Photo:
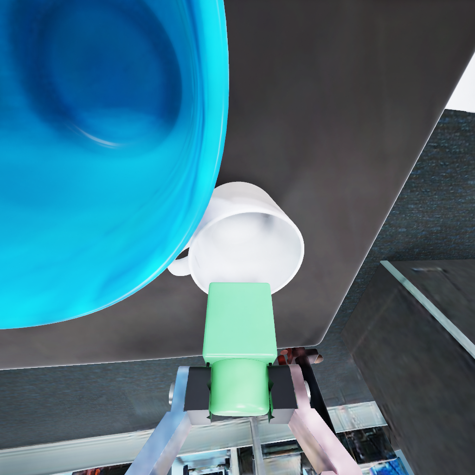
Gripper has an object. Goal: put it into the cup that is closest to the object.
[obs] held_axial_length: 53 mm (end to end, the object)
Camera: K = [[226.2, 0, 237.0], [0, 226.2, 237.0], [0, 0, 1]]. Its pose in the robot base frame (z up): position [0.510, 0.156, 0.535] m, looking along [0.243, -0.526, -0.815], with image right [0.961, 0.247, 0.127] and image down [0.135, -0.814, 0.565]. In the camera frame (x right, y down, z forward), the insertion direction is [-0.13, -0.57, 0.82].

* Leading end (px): x=239, y=295
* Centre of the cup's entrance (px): x=246, y=261
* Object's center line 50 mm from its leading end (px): x=239, y=405
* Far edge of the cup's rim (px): x=253, y=297
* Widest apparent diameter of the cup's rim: 111 px
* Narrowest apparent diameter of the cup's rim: 85 px
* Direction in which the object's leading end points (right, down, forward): [0.00, -0.76, 0.66]
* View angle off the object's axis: 63 degrees
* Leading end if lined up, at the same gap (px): x=248, y=268
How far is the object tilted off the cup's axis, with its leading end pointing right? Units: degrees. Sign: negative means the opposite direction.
9
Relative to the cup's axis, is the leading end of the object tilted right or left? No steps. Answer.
Right
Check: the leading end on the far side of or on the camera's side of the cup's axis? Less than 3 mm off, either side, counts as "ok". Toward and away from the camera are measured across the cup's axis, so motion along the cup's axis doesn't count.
Far side
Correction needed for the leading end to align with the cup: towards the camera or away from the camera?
Towards
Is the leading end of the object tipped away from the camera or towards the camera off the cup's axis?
Towards
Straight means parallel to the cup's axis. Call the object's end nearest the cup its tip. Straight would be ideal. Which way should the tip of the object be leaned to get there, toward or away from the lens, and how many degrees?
Away from the lens, 13°
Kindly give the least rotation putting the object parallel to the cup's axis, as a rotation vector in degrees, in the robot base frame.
[-16, 4, 0]
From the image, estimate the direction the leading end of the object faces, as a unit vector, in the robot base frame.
[0.06, 0.27, -0.96]
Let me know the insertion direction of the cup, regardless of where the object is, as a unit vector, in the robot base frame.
[0.00, 0.00, -1.00]
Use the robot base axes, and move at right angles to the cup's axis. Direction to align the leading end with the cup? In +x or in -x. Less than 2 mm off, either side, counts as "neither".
neither
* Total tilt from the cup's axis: 16 degrees
